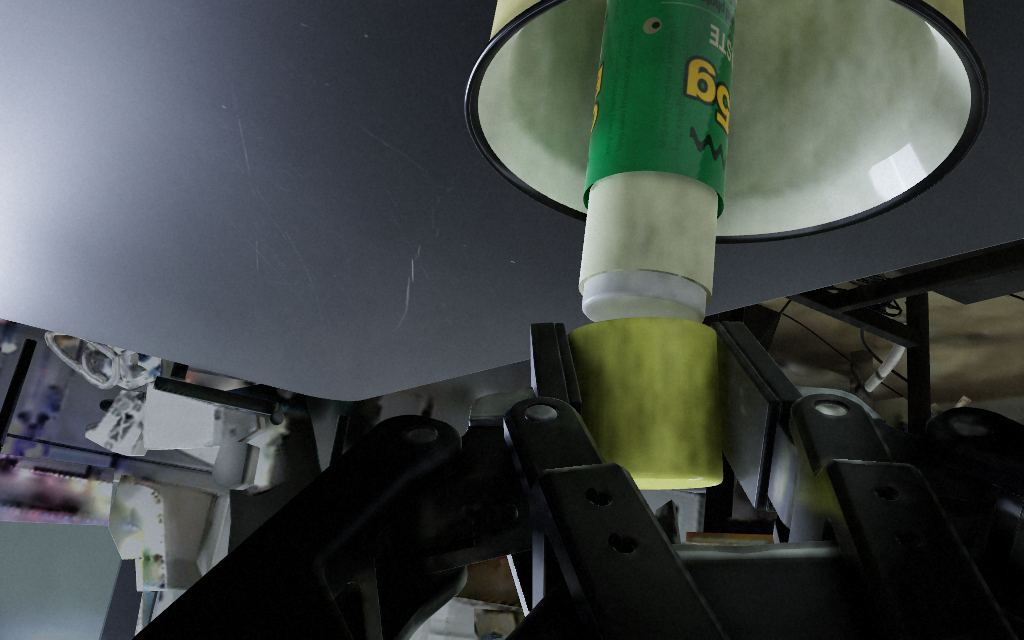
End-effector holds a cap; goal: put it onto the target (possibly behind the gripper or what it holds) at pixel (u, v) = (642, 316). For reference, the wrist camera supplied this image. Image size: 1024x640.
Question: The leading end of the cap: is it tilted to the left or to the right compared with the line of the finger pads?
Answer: Right
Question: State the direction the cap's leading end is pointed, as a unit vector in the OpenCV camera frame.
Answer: [0.01, -0.96, 0.27]
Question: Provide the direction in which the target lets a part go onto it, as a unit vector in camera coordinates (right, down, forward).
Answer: [0.14, -0.94, 0.30]
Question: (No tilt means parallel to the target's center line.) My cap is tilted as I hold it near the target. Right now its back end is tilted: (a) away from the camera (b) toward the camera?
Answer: a
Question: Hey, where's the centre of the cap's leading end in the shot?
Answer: (640, 336)
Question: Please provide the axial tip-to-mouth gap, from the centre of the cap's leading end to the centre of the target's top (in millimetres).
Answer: 3
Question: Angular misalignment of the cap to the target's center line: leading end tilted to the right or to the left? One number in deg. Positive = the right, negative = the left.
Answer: -7
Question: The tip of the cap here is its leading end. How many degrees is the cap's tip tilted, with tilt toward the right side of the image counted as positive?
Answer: -7°
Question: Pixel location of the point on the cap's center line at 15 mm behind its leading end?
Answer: (642, 409)
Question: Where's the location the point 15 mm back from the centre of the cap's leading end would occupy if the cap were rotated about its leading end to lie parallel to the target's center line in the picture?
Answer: (633, 408)
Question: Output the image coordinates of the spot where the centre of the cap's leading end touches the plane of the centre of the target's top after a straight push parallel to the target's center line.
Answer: (641, 320)
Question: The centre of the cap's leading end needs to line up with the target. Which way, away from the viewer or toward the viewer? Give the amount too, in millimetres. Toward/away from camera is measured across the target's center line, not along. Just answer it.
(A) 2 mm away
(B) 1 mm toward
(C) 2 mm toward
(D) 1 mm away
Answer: C
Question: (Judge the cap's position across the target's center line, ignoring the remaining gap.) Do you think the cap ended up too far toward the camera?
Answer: No
